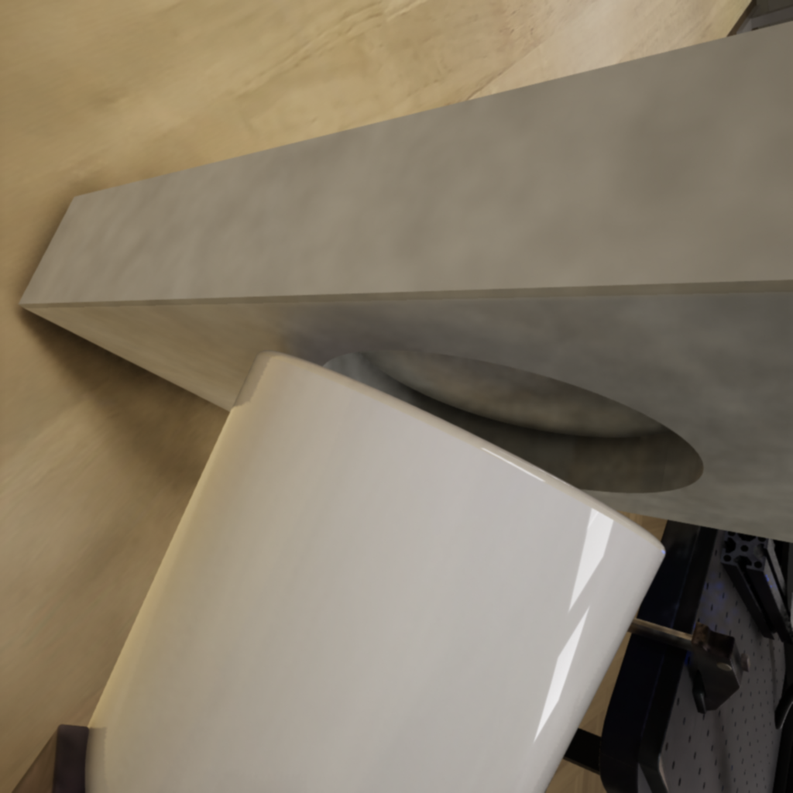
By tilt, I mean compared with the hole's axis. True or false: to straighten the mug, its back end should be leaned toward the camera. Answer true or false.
true
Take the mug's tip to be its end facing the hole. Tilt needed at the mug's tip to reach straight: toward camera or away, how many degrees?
Away, 8°
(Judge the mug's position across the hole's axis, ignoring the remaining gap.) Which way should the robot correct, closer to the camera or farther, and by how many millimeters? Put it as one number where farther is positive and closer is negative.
+17.9 mm
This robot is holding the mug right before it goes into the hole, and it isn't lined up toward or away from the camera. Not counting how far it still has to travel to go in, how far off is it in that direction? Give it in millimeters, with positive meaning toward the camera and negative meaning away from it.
+17.9 mm
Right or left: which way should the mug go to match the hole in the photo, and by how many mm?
Right, 8.2 mm
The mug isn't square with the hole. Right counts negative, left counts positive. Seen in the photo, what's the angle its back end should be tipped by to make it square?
-10°
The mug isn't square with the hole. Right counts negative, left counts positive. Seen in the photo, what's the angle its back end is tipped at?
10°
